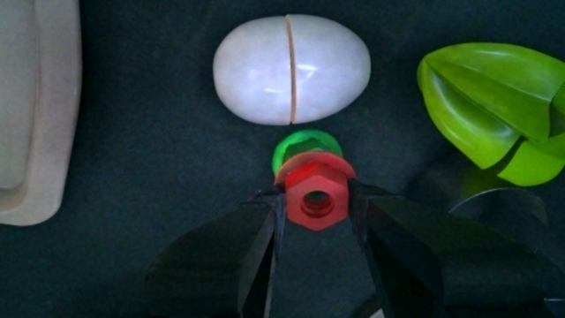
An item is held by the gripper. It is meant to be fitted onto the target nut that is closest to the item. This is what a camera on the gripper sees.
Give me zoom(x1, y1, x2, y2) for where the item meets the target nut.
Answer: zoom(260, 130, 370, 240)
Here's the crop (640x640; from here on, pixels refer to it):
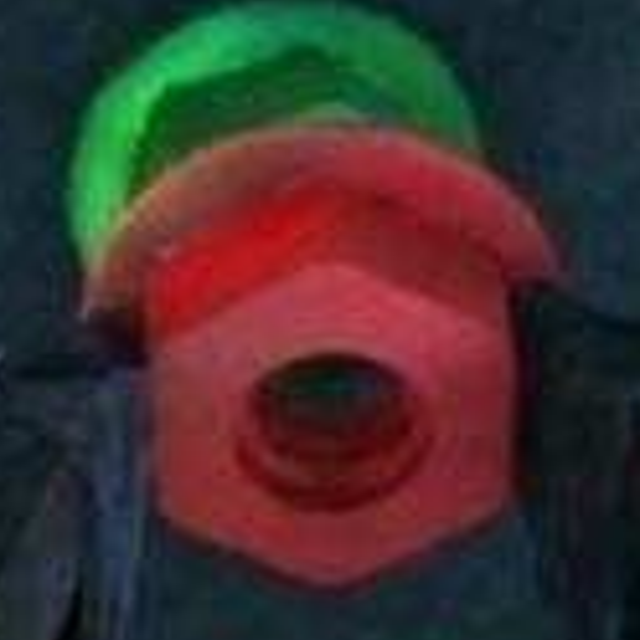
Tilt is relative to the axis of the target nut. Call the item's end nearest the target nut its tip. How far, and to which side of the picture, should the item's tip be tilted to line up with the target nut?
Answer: 7° to the left
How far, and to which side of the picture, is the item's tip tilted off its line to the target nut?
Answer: 7° to the right
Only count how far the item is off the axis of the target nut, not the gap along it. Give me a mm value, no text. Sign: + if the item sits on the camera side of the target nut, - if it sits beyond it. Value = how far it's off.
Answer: 1.8
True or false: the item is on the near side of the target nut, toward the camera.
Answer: True
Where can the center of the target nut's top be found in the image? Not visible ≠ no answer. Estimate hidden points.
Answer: (298, 261)
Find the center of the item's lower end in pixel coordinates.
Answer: (321, 324)
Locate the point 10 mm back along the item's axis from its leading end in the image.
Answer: (329, 406)
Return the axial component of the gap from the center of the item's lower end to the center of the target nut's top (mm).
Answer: 12.0 mm
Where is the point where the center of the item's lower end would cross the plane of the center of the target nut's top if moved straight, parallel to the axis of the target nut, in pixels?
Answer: (294, 241)
